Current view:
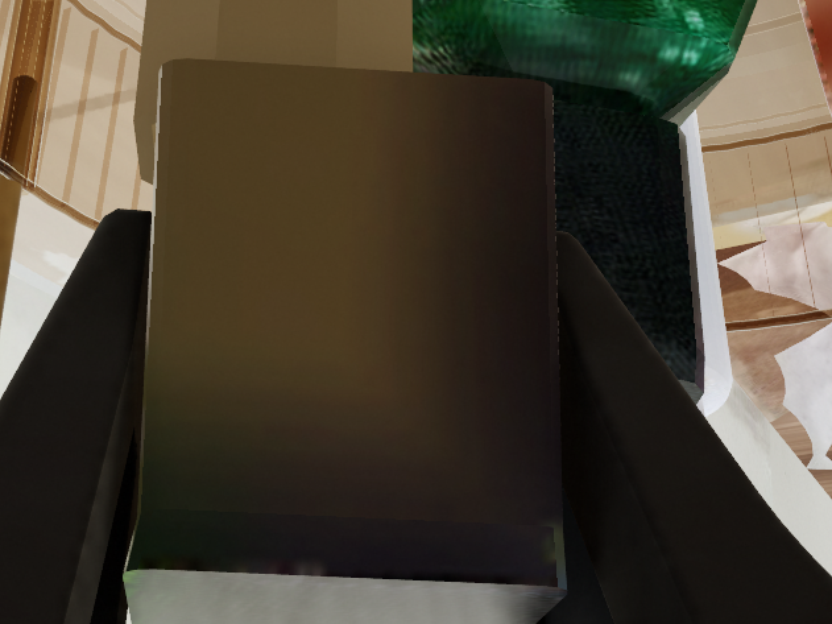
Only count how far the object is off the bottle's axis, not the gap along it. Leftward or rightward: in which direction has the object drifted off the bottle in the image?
Rightward
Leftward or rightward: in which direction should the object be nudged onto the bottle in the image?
Leftward
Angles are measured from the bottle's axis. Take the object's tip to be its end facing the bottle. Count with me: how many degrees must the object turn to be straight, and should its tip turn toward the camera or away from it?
3 degrees, away from the camera.
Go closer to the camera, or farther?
Farther.
